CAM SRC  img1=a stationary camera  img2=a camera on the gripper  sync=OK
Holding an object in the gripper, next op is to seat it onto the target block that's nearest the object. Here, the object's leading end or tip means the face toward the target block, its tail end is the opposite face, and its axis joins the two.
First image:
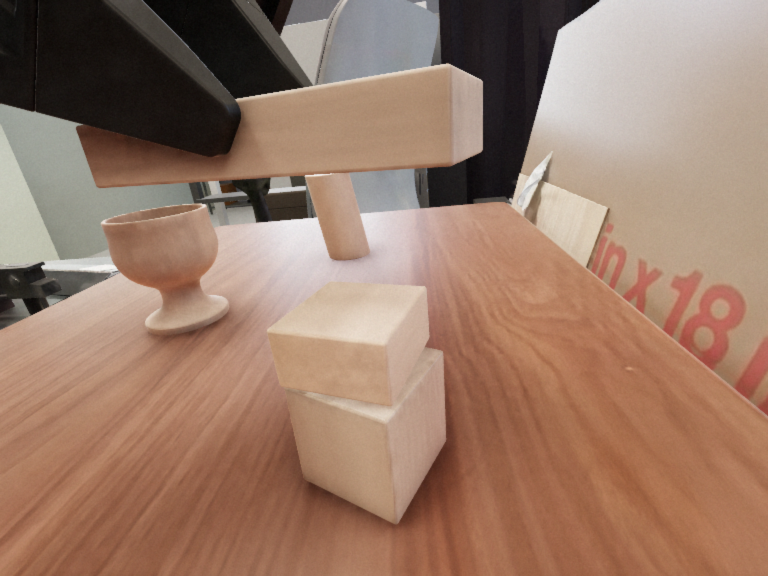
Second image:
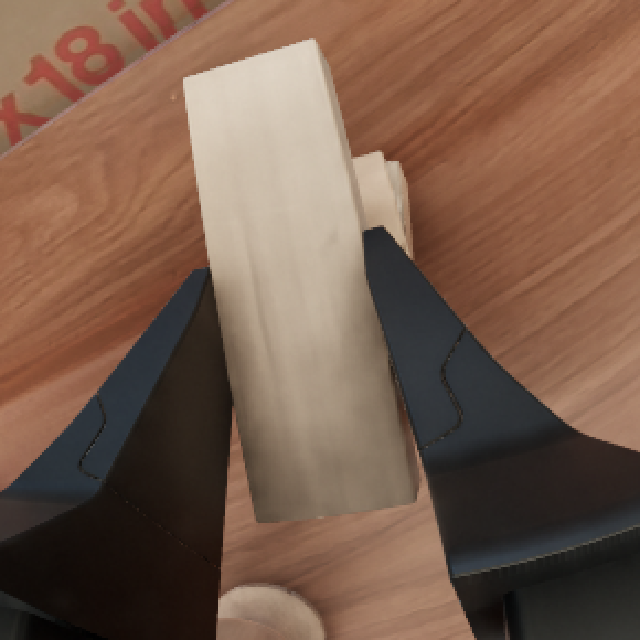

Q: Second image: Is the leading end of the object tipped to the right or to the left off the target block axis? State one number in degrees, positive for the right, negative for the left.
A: 0
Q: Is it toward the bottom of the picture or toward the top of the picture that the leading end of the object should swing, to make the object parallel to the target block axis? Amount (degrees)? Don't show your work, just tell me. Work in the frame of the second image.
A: 0°
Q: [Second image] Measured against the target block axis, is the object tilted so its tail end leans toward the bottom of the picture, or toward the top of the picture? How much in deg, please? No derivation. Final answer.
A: 0°
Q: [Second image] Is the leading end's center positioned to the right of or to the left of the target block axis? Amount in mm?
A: Left, 2 mm
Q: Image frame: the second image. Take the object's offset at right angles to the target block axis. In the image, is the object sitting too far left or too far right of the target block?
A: Left
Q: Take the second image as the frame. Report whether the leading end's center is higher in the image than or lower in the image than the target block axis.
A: Lower
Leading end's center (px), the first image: (278, 171)
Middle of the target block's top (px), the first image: (351, 305)
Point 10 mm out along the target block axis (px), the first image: (345, 265)
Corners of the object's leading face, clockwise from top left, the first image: (95, 188), (190, 174), (483, 152), (453, 166)
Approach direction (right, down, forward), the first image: [0.10, 0.92, 0.37]
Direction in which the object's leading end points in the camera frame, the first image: [0.09, 0.92, 0.37]
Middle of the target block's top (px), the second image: (340, 215)
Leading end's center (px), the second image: (306, 281)
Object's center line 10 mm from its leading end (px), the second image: (294, 278)
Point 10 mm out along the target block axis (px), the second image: (333, 209)
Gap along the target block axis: 31 mm
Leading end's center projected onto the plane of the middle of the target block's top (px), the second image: (333, 287)
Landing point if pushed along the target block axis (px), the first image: (302, 291)
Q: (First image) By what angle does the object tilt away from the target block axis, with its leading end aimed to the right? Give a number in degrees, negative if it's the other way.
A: 0
